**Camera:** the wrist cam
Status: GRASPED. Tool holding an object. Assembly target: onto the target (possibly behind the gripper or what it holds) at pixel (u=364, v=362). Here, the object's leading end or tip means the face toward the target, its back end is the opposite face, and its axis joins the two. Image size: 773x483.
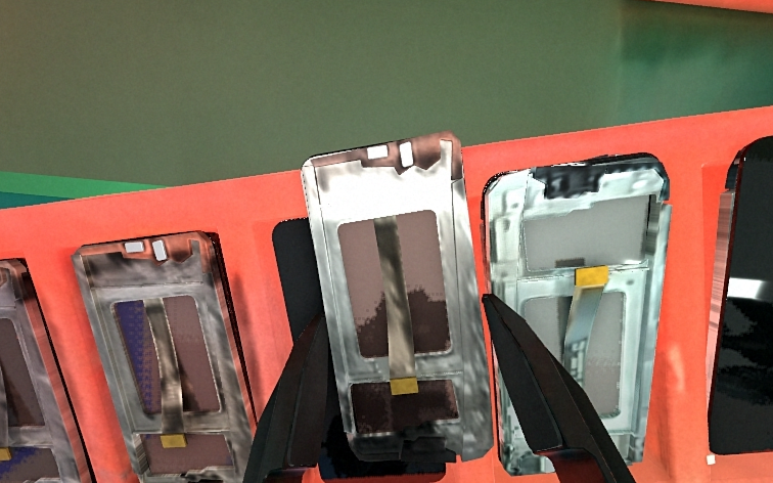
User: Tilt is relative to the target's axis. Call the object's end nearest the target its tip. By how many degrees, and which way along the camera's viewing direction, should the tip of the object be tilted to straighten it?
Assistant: 2° toward the camera
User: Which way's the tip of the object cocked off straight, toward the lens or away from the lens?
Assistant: Away
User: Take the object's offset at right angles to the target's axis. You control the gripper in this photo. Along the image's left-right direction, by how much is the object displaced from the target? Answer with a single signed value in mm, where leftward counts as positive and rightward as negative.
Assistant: -16.0 mm
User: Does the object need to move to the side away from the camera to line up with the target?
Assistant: Yes
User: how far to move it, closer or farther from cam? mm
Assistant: farther, 32.3 mm
